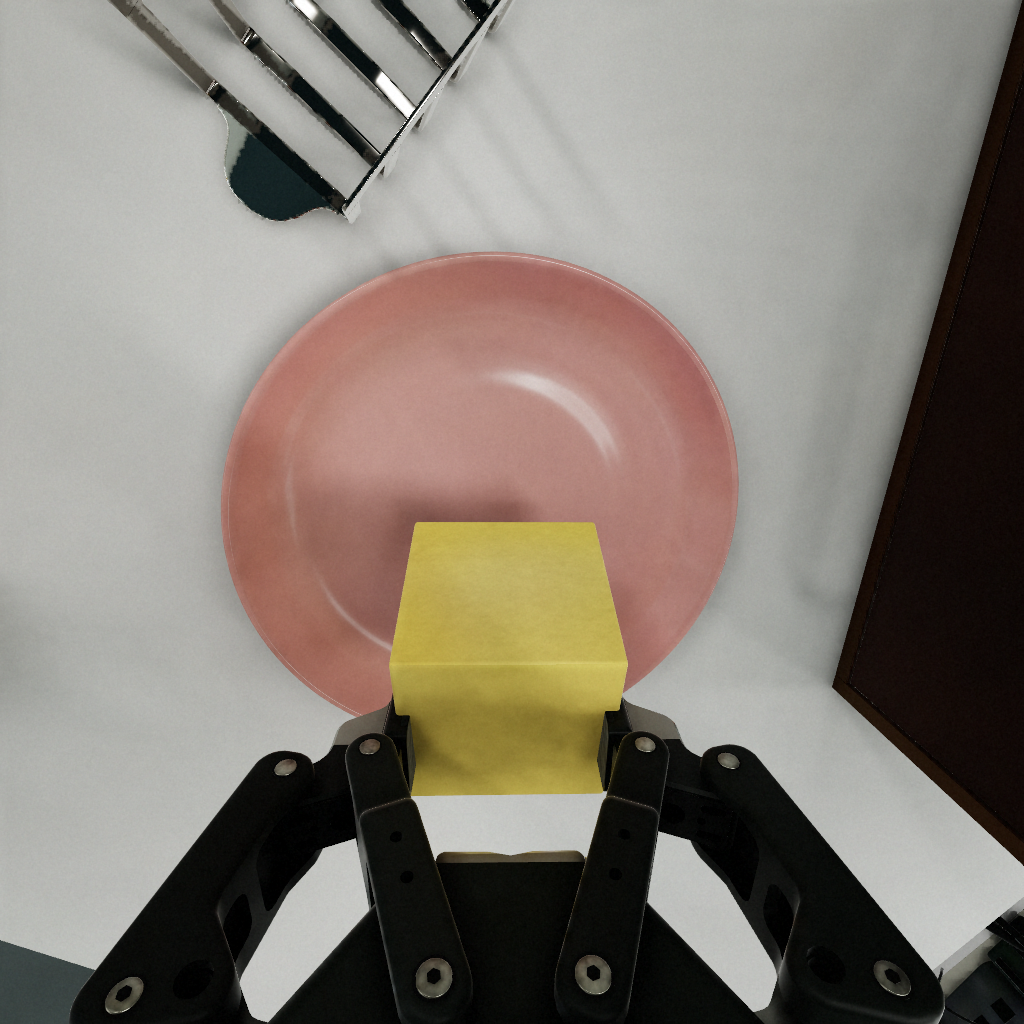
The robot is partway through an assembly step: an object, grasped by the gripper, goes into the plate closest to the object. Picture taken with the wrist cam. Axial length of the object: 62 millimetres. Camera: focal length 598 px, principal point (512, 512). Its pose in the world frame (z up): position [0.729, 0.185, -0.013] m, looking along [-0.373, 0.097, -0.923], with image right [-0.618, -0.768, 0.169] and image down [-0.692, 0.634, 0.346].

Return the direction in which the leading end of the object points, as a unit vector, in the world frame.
[0.10, -0.26, -0.96]
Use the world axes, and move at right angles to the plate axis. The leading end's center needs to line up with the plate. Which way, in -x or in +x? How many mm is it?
+x, 10.0 mm
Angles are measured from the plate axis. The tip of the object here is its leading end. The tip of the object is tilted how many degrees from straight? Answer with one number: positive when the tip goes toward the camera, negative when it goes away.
+11°
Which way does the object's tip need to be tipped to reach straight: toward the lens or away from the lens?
Away from the lens, by 11°.
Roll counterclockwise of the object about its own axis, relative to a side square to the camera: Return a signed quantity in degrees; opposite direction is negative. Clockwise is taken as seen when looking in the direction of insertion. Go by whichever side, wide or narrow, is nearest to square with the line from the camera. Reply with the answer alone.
-2
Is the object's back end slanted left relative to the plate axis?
yes
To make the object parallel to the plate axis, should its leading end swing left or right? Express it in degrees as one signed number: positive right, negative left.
-12
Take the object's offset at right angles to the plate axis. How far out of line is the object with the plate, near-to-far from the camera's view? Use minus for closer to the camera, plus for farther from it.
+12.6 mm
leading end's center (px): (504, 587)
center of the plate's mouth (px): (498, 532)
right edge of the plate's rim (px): (729, 448)
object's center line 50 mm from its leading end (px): (506, 702)
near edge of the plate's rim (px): (405, 275)
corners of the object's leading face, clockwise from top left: (414, 520), (594, 520), (580, 643), (425, 644)
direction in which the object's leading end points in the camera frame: [-0.03, -0.57, 0.82]
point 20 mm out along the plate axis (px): (506, 554)
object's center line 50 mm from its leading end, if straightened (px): (531, 668)
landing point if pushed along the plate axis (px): (496, 564)
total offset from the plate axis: 13.5 mm
